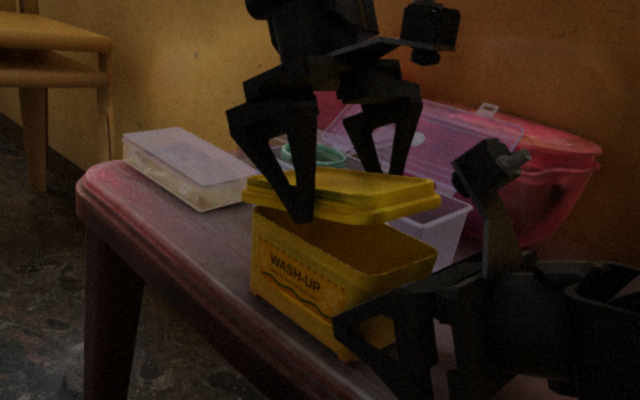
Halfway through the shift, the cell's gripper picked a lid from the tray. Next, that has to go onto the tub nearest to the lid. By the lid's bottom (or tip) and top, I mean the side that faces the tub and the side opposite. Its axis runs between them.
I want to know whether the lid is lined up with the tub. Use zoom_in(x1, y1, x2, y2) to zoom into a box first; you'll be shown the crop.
zoom_in(160, 70, 490, 400)
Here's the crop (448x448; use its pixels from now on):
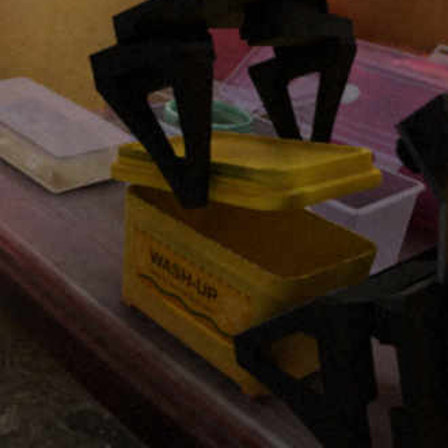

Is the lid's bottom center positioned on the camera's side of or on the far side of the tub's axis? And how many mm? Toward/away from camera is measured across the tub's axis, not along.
4 mm to the far side

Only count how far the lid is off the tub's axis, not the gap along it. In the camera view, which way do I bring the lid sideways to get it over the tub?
To the right

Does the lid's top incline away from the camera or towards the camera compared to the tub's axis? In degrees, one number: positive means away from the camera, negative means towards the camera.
7.3

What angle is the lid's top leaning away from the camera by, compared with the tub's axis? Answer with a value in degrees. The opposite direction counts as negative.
7.3

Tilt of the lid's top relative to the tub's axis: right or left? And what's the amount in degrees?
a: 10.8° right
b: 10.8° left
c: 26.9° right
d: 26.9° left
b

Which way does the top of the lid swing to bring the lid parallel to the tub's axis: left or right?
right
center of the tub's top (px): (247, 216)
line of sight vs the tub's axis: 68.2°
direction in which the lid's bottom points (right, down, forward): [0.02, 0.98, 0.19]
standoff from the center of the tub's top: 18 mm
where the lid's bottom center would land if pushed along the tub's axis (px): (234, 211)
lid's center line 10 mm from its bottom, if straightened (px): (242, 162)
